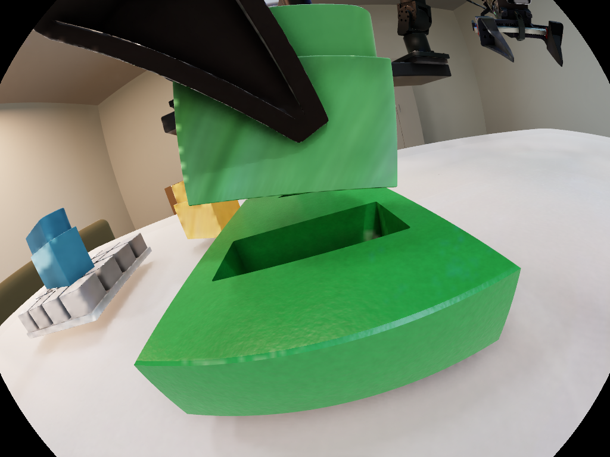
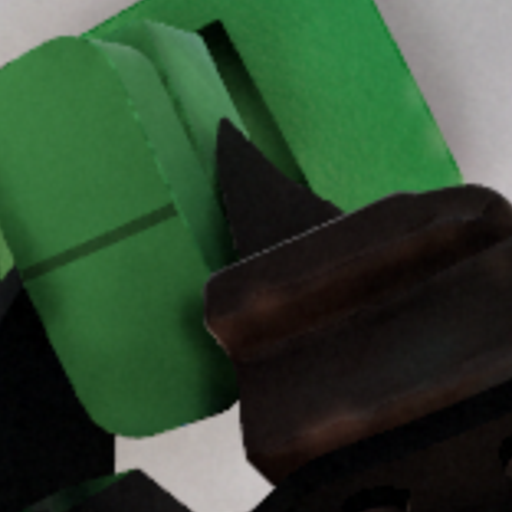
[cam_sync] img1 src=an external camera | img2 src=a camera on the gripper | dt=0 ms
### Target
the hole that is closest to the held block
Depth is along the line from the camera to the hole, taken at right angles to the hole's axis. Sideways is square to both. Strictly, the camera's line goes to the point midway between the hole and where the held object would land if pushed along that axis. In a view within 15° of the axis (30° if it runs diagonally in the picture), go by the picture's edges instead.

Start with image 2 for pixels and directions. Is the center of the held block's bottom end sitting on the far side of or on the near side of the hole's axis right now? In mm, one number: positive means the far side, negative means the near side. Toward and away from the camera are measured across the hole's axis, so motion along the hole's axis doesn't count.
2.7
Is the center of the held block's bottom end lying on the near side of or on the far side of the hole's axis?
Far side
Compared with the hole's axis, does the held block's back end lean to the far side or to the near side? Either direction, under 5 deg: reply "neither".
Near side
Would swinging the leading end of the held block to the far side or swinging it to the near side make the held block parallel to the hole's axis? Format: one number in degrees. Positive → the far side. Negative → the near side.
-6.2
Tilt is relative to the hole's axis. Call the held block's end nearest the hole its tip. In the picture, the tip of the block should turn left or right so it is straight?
left
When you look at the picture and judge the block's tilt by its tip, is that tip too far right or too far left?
The tip is too far right.
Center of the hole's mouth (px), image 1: (306, 236)
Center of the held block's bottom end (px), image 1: (291, 184)
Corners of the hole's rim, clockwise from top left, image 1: (233, 241), (376, 201), (411, 227), (211, 281)
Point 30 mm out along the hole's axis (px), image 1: (280, 151)
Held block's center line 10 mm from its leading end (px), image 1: (289, 155)
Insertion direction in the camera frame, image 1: [0.27, 0.90, 0.35]
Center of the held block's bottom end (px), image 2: (198, 196)
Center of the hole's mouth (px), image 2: (224, 168)
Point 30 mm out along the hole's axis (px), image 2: (202, 208)
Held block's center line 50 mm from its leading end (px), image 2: (113, 236)
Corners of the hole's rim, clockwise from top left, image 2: (103, 82), (219, 17), (346, 253), (229, 305)
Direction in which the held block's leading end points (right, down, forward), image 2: [0.28, 0.04, 0.96]
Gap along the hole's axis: 18.0 mm
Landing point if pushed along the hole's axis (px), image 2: (212, 174)
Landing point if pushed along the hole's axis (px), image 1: (306, 232)
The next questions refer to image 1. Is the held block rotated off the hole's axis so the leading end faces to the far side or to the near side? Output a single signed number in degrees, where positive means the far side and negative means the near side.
1.2
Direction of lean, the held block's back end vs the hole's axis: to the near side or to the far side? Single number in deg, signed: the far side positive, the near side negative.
-1.2
